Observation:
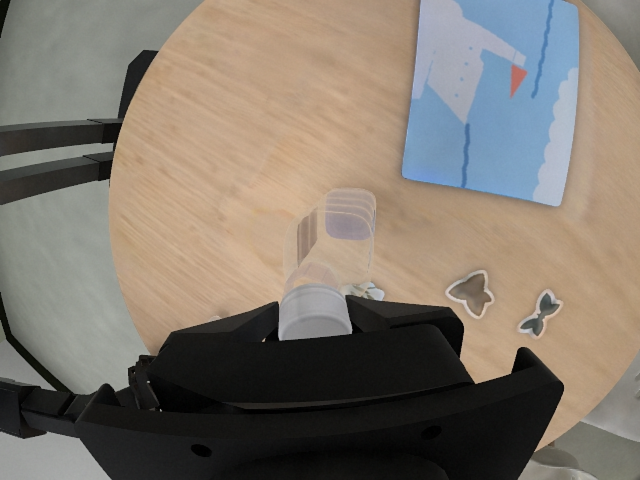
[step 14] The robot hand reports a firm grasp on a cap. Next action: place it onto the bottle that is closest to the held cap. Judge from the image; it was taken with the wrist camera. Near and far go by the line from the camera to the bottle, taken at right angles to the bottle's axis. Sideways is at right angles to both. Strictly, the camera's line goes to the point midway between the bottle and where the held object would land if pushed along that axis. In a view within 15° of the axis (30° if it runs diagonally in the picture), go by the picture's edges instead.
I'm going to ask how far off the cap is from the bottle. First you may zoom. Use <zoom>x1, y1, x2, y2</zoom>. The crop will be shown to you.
<zoom>240, 230, 370, 360</zoom>
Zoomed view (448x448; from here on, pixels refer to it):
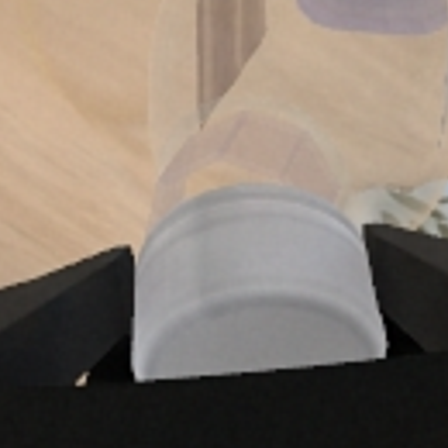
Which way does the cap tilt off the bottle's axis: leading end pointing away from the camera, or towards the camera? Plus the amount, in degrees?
8° towards
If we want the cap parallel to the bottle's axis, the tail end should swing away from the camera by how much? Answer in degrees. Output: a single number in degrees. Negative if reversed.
-8
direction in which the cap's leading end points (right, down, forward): [-0.08, -0.54, 0.84]
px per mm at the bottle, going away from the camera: 5.8
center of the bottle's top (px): (231, 237)
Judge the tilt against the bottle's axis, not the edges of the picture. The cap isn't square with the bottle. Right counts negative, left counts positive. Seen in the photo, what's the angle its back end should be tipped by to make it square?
21°
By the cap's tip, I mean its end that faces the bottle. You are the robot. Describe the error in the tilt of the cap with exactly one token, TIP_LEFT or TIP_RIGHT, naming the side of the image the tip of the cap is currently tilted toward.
TIP_LEFT
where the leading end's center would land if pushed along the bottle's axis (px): (260, 241)
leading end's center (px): (251, 260)
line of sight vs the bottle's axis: 31°
